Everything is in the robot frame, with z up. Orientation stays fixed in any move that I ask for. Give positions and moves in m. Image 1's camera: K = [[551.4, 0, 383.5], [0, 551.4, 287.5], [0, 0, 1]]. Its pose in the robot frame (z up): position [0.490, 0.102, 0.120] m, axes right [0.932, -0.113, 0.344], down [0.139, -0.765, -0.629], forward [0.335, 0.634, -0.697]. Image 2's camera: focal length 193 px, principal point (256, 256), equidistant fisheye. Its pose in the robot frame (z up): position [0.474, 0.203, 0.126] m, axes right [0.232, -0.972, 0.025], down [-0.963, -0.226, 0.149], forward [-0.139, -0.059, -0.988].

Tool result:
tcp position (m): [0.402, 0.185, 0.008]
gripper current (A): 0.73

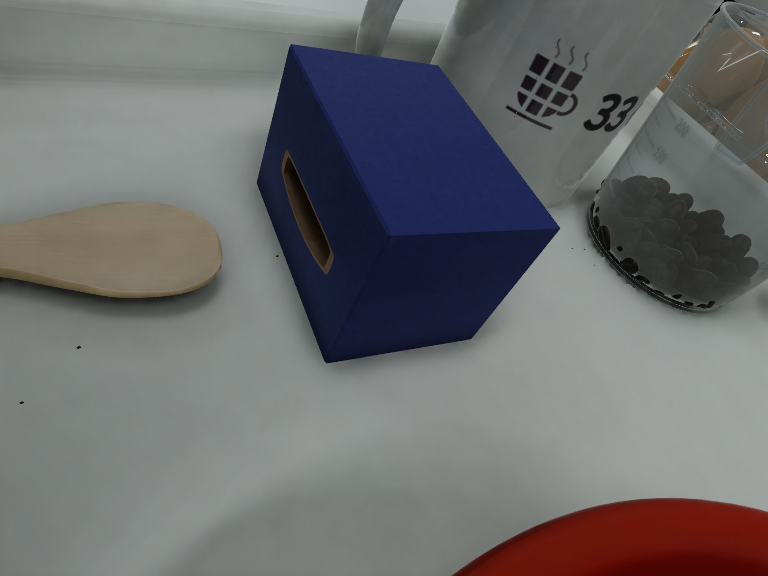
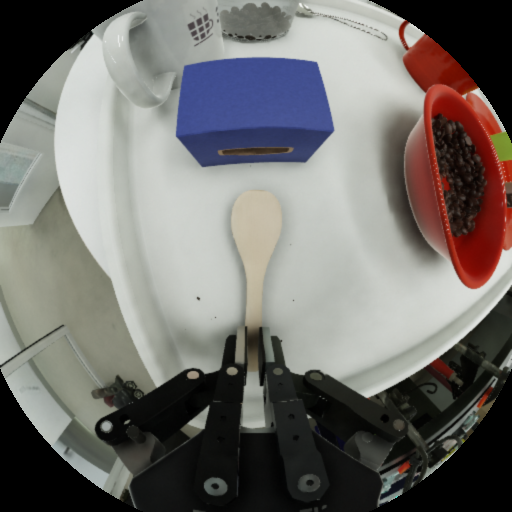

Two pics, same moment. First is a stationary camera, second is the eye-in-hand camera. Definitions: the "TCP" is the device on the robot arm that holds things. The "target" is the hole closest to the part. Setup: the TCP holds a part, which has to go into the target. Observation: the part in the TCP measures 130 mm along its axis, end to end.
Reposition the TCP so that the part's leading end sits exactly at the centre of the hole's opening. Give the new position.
[0.421, 0.191, 0.020]
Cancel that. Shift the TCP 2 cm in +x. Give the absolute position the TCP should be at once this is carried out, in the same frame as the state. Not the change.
[0.422, 0.185, 0.008]
